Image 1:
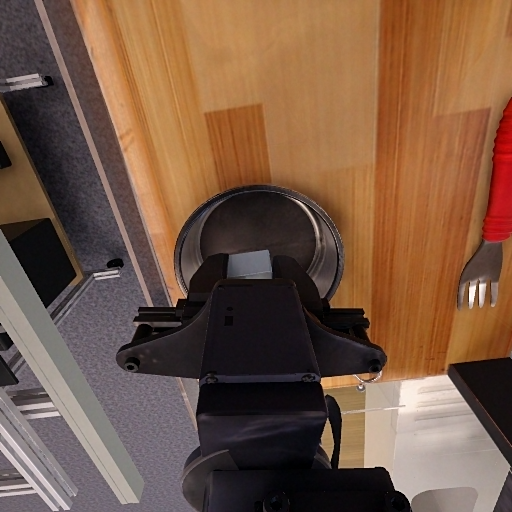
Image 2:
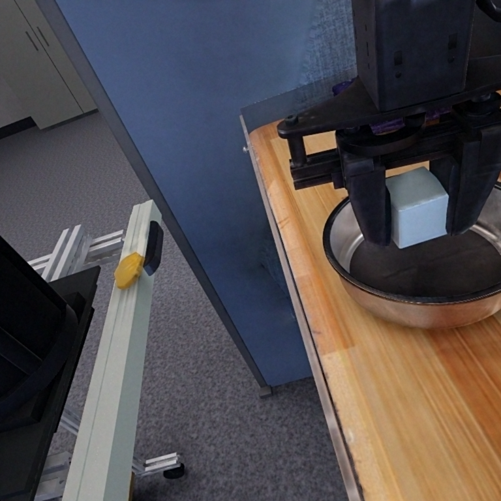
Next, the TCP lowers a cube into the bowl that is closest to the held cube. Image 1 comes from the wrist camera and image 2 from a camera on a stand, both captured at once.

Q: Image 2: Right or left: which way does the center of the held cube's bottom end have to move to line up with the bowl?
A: Right
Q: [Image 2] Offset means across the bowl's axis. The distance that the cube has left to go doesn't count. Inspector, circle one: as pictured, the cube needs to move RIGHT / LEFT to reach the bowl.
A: Right
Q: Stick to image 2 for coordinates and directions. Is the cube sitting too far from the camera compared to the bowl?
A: No
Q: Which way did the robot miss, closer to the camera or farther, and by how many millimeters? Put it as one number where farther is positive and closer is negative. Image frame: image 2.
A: -2.0 mm
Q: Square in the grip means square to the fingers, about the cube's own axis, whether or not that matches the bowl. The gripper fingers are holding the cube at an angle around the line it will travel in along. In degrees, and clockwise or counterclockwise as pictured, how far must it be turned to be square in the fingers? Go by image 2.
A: 11 degrees, clockwise
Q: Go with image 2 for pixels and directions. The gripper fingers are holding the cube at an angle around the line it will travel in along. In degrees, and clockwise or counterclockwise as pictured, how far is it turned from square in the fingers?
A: 11 degrees, counterclockwise
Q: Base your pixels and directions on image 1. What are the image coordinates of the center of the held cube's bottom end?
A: [250, 271]
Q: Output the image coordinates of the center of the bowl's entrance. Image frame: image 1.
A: [259, 269]
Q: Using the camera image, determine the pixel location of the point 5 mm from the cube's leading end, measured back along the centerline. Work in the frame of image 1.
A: [250, 275]
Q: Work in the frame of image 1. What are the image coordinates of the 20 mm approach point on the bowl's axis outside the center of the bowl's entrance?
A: [260, 288]
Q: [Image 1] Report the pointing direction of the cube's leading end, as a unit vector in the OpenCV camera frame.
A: [-0.03, -0.48, 0.88]
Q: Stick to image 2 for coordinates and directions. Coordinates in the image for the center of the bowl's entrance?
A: [421, 225]
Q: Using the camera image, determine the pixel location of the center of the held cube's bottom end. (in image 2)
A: [411, 226]
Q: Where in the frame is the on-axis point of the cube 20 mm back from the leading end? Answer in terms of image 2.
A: [411, 192]
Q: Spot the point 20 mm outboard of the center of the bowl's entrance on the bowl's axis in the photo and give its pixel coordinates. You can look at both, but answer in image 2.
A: [421, 191]
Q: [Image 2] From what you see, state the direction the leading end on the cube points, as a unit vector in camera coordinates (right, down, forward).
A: [0.29, 0.71, 0.65]
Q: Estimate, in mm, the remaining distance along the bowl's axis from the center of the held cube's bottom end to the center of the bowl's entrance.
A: 1.2 mm
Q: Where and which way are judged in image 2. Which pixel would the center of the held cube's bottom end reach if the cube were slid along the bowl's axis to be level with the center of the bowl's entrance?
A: [411, 228]
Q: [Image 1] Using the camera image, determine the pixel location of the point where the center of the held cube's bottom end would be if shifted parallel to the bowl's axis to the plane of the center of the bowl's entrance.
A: [250, 269]
